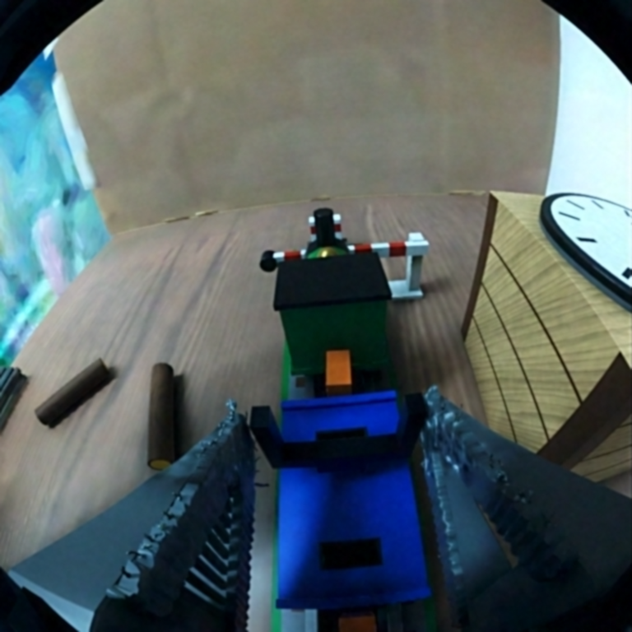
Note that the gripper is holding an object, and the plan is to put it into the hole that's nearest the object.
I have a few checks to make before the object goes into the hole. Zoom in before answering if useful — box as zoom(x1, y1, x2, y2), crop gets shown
zoom(250, 360, 440, 550)
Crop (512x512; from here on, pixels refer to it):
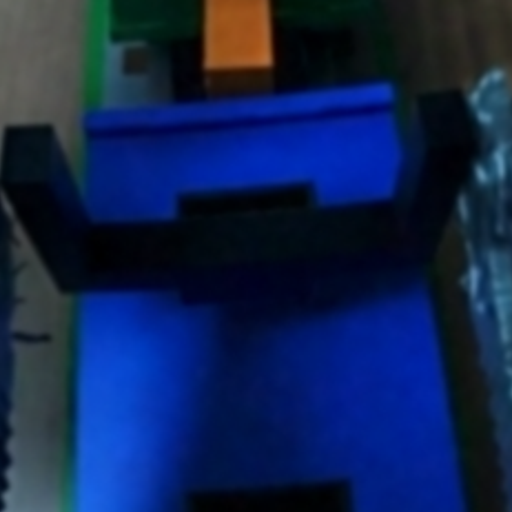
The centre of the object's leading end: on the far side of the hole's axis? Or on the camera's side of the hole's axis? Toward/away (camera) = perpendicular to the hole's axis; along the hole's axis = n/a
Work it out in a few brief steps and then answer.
Bottom at (247, 283), hole at (247, 217)
Gap along the axis ≈ 6.8 mm
Pushed straight in, it lands at (249, 298)
Its miss has a component of 80.7 px towards the camera
Scale that way ≈ 5.45 px/mm
Offset = 80.7 / 5.45 = 14.8 mm
=> Camera's side
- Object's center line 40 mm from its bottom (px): (236, 153)
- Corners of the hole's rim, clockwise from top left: (182, 197), (308, 186), (315, 237), (183, 248)
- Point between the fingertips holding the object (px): (239, 177)
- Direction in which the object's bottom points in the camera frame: [0.10, 0.75, 0.65]
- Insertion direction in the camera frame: [0.10, 0.74, 0.66]
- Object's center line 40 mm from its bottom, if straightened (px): (234, 157)
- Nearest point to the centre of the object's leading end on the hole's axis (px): (245, 199)
